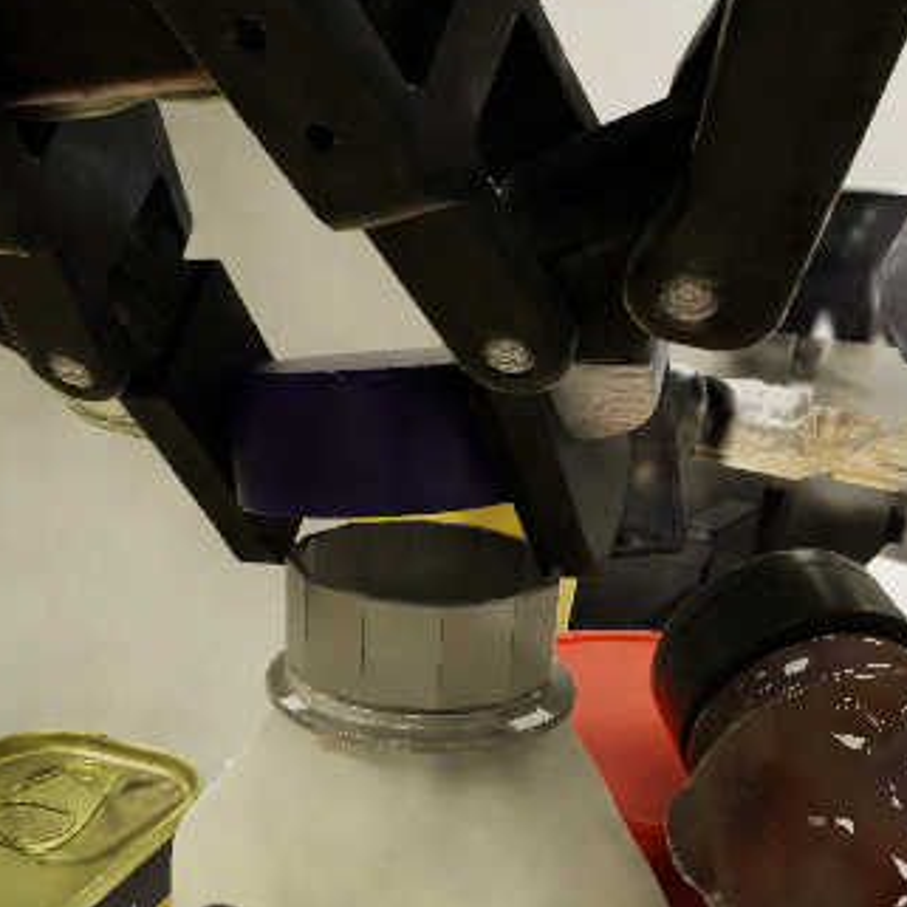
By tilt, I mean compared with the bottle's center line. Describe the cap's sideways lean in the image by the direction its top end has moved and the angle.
Left, 6°
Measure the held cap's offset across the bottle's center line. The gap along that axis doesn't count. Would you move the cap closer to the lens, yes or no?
Yes
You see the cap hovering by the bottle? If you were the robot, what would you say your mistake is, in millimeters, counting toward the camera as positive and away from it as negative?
-7 mm
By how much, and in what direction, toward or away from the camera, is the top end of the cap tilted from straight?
6° away from the camera
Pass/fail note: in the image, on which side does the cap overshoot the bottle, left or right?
Left
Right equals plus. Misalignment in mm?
-4 mm
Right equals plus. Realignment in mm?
4 mm
